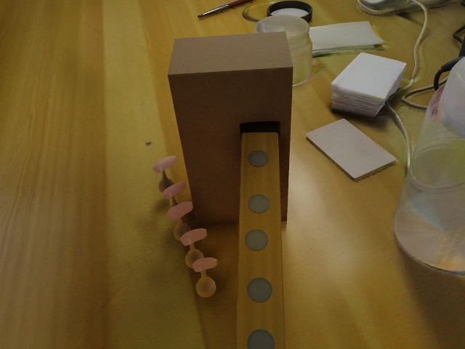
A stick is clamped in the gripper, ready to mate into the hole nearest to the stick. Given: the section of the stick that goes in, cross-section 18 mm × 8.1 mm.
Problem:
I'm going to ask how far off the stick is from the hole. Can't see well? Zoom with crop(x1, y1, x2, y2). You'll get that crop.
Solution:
crop(160, 80, 320, 240)
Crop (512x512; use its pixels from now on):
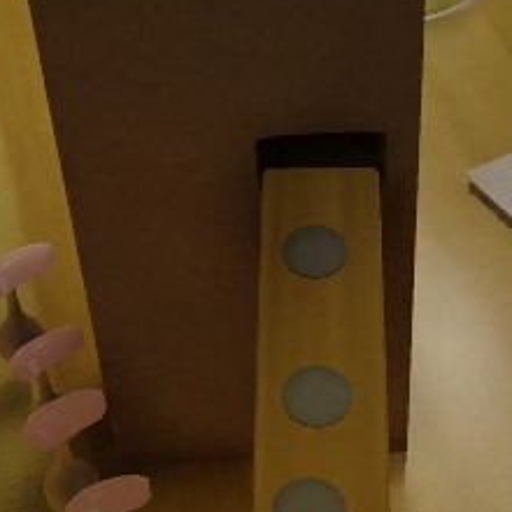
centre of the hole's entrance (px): (321, 161)
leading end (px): (320, 182)
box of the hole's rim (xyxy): [254, 129, 387, 191]
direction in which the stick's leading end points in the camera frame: [0.04, -0.81, 0.58]
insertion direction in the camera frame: [-0.01, -0.70, 0.72]
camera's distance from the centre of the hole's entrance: 21.6 cm
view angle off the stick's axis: 49.1 deg
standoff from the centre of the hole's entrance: 5.9 mm
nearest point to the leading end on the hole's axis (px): (323, 184)
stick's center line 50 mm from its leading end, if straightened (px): (341, 423)
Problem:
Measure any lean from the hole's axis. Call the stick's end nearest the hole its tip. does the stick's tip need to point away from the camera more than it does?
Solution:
yes
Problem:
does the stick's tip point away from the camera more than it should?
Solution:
no
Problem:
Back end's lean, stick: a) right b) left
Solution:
b
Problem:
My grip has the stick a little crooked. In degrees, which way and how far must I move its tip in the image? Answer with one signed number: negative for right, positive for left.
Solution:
3.8°
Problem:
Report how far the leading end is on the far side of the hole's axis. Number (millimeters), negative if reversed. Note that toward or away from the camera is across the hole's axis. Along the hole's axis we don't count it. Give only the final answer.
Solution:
-0.5
